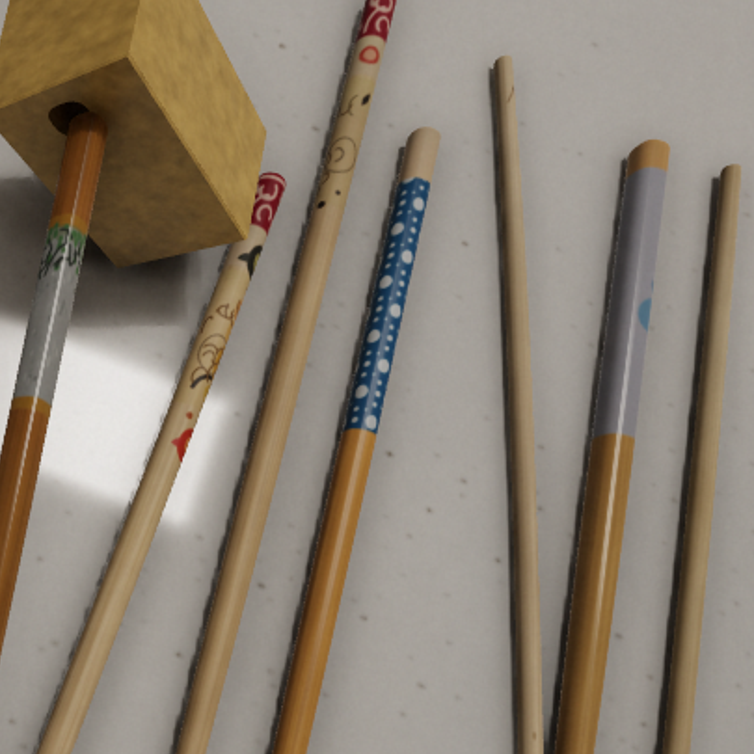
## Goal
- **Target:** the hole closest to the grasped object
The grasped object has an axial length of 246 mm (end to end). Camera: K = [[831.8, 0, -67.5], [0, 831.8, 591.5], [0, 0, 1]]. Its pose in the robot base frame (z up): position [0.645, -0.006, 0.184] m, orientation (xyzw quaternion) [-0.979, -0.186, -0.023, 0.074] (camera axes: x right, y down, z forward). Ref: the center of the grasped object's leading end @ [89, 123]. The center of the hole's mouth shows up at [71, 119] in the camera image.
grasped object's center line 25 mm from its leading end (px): [64, 245]
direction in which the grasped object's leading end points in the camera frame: [0.21, -0.97, 0.13]
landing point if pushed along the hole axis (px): [90, 120]
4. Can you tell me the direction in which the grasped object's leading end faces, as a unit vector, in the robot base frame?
[-0.16, 0.99, 0.02]
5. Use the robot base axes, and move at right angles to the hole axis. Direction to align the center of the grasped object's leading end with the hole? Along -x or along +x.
-x
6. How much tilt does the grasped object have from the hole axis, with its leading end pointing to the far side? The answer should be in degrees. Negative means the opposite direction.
-1.1
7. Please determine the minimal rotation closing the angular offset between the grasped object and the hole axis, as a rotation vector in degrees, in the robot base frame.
[-1, 0, -1]
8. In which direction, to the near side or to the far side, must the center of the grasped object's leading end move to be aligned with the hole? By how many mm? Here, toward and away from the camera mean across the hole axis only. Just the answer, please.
0.4 mm to the far side
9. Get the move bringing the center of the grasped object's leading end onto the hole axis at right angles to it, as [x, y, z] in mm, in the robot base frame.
[-3.4, -0.5, -0.7]
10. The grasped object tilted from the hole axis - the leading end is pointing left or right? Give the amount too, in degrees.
0.5 degrees left
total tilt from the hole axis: 1.2 degrees
